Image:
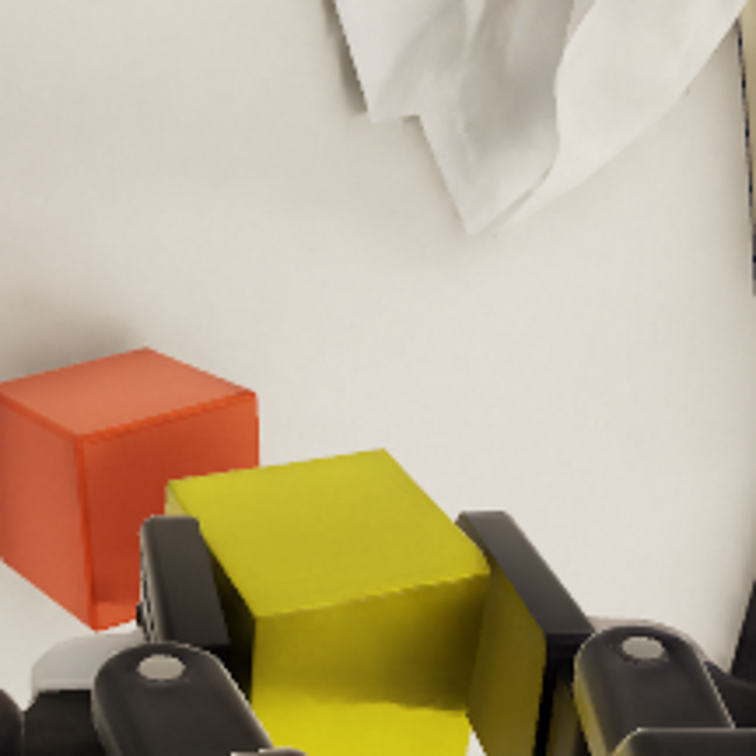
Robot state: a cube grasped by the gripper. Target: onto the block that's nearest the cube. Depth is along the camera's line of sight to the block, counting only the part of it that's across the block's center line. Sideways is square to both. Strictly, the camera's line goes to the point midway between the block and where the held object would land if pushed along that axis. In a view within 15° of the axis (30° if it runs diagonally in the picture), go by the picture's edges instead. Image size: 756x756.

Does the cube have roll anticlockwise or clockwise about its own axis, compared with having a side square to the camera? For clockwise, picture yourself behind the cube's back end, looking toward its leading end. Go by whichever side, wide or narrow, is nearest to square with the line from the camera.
clockwise
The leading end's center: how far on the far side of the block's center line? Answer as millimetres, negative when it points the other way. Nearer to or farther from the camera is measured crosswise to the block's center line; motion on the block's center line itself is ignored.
0.2
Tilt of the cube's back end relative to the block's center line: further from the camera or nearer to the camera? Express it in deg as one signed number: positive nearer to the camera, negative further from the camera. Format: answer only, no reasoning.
6
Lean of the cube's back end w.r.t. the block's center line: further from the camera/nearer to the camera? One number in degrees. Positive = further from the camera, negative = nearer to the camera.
-6
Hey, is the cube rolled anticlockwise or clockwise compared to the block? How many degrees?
0°
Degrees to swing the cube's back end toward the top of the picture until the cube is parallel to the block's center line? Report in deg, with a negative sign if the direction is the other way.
16
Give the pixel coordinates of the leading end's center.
(272, 565)
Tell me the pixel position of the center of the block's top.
(179, 513)
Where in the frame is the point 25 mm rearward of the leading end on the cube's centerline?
(351, 678)
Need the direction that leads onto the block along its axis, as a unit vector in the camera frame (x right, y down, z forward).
[-0.53, -0.24, 0.81]
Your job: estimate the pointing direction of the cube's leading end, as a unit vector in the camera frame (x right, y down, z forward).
[-0.29, -0.43, 0.86]
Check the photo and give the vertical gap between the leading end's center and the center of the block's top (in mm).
21.3 mm
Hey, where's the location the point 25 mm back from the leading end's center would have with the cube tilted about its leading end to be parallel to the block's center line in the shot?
(401, 636)
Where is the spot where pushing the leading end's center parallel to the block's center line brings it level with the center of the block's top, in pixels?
(180, 514)
